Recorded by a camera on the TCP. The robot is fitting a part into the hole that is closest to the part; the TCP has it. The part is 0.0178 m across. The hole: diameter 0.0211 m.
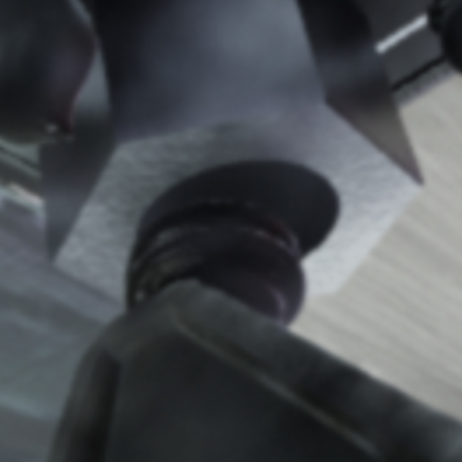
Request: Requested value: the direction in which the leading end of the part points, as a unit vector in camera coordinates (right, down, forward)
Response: [-0.12, -0.64, 0.76]
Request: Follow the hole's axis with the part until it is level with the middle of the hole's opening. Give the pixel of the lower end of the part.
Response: (206, 231)
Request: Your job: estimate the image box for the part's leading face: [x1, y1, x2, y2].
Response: [125, 197, 299, 317]
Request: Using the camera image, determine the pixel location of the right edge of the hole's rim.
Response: (340, 203)
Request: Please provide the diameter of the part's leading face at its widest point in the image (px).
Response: 175
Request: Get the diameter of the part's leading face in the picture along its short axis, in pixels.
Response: 120
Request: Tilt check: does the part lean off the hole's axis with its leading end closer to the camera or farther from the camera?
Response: farther
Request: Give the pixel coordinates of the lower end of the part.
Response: (212, 260)
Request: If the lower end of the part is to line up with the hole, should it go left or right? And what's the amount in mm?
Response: 3 mm right
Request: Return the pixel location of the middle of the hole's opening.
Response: (239, 225)
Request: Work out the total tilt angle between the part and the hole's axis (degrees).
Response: 11
